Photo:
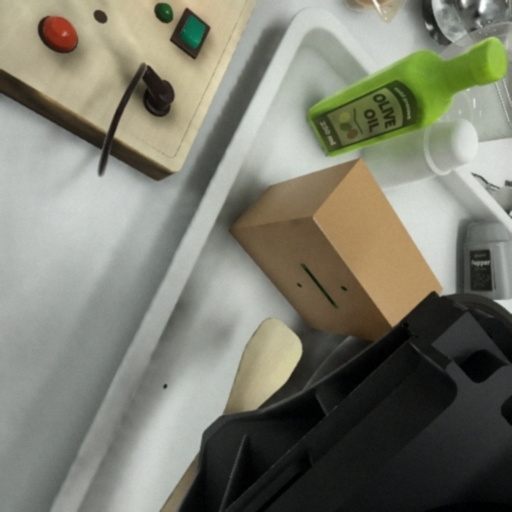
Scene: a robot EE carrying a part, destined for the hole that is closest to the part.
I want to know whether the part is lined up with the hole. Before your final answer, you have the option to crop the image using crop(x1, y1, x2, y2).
crop(170, 240, 400, 470)
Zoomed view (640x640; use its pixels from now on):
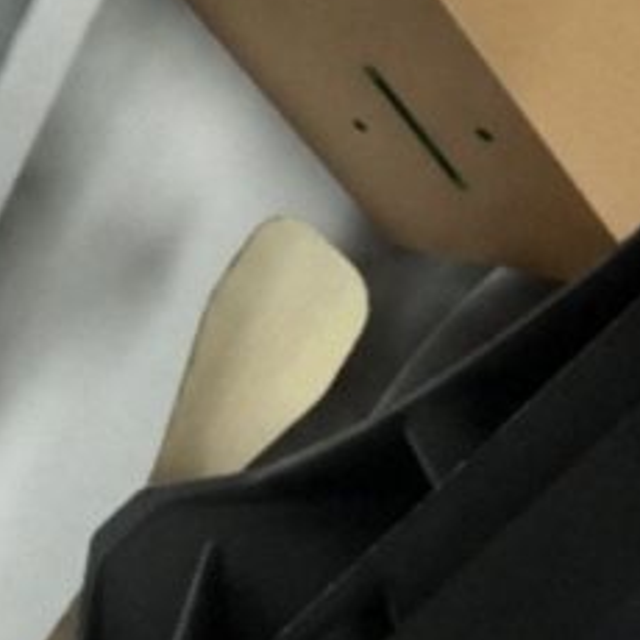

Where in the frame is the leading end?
(330, 245)

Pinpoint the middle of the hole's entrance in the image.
(417, 130)

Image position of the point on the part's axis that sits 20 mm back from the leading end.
(274, 333)

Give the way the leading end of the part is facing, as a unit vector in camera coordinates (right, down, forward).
[0.54, -0.69, 0.49]

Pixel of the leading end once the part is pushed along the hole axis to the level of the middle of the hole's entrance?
(419, 124)

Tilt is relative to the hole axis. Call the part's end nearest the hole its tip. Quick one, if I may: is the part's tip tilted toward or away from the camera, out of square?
Away

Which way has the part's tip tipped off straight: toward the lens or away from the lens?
Away from the lens, by 5.6°.

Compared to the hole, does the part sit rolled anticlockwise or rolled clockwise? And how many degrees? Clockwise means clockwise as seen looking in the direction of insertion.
11.5 degrees anticlockwise

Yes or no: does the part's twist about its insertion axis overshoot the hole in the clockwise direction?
No

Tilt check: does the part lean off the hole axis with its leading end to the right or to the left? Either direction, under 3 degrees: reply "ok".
left
